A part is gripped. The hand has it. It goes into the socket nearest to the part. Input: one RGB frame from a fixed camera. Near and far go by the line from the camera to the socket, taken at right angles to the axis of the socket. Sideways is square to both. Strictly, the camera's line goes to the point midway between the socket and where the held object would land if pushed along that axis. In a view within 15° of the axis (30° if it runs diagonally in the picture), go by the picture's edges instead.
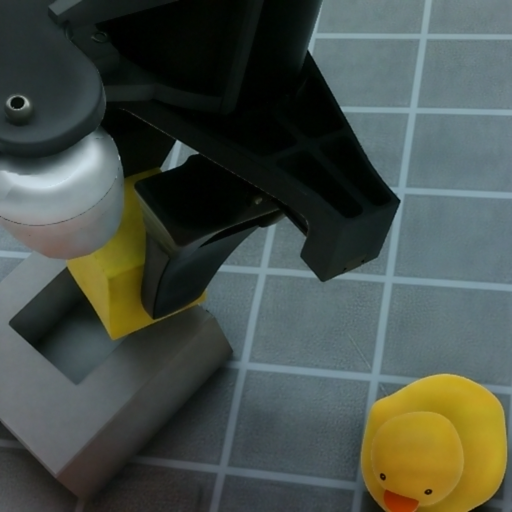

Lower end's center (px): (136, 283)
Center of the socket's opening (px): (82, 314)
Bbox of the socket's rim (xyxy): [6, 245, 159, 388]
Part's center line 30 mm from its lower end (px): (134, 230)
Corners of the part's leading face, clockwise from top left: (66, 265), (159, 227), (206, 300), (110, 343)
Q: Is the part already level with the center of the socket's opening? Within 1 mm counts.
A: No
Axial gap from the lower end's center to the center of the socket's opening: 12.9 mm
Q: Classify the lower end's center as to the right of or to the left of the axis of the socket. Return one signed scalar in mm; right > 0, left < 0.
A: 21.0
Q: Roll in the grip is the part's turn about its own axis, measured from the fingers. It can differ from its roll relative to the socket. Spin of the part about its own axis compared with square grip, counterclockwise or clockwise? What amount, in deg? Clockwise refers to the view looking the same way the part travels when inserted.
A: Clockwise, 6°
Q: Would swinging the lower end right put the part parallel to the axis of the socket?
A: Yes
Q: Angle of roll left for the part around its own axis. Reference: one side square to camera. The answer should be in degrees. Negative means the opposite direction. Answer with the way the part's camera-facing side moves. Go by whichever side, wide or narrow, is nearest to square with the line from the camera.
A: -25
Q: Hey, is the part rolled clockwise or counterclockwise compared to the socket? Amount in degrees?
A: Clockwise, 15°
